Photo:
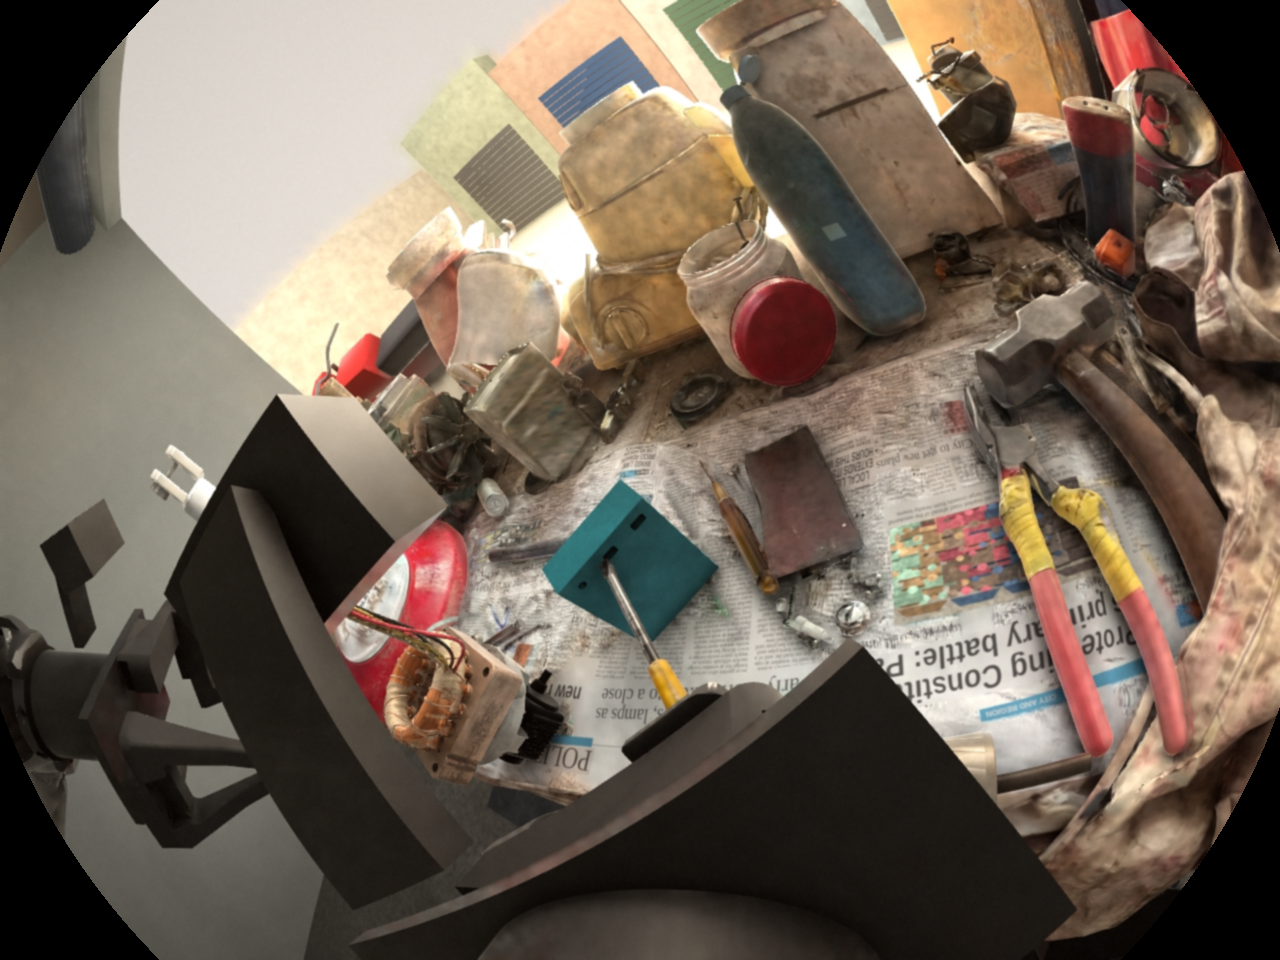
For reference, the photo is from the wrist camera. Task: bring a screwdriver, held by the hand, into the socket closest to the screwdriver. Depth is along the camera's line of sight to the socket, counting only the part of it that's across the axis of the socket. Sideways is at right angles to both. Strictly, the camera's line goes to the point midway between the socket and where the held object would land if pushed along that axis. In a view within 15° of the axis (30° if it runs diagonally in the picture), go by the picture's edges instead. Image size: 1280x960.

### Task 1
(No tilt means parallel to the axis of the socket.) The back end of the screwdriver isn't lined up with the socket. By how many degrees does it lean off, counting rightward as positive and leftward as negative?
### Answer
-7.2°
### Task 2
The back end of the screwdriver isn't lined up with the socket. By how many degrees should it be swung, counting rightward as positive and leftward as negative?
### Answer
+7.2°
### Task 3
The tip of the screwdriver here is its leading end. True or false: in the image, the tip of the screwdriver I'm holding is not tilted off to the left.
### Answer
True
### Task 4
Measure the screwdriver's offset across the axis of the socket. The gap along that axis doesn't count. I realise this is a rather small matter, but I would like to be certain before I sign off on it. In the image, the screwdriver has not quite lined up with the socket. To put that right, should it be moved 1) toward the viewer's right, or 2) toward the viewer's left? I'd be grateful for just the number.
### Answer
1
